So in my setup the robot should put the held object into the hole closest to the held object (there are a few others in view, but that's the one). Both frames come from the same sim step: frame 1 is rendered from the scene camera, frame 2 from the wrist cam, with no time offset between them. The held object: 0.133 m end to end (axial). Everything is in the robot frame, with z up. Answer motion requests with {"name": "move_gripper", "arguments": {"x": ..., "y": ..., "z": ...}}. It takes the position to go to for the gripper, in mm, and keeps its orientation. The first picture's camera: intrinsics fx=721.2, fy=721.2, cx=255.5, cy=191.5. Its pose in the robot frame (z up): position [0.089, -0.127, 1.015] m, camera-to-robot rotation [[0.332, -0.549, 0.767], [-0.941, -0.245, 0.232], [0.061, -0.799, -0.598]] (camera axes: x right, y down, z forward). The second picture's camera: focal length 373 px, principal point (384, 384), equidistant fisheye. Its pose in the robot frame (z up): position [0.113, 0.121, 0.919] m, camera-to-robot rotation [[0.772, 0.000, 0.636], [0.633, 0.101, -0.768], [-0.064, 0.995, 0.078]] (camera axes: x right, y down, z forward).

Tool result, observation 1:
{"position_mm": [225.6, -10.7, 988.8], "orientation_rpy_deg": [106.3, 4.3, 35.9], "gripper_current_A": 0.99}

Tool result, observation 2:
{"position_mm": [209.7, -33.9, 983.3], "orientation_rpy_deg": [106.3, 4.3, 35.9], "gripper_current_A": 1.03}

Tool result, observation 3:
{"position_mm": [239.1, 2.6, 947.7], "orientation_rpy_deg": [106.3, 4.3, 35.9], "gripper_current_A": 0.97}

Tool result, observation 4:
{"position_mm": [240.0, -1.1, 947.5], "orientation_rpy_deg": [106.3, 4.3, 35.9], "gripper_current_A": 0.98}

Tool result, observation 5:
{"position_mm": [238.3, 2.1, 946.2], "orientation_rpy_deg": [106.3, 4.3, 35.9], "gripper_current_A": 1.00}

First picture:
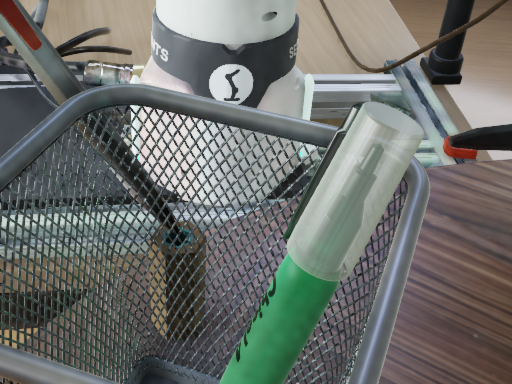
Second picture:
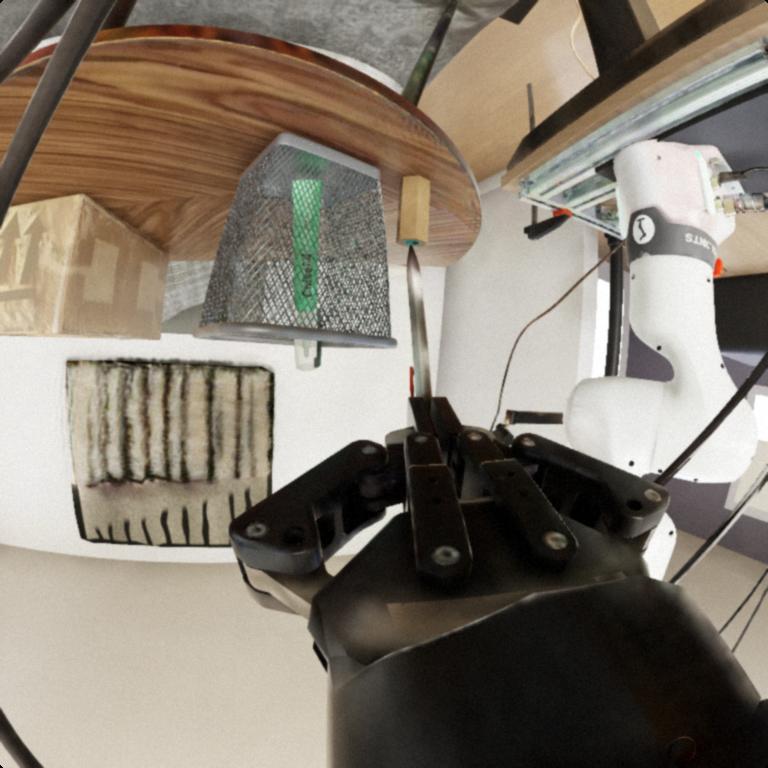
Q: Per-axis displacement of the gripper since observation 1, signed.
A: [12.7, 12.8, -42.6]
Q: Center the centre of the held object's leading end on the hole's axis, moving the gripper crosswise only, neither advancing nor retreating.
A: {"name": "move_gripper", "arguments": {"x": 238.5, "y": 2.5, "z": 946.2}}
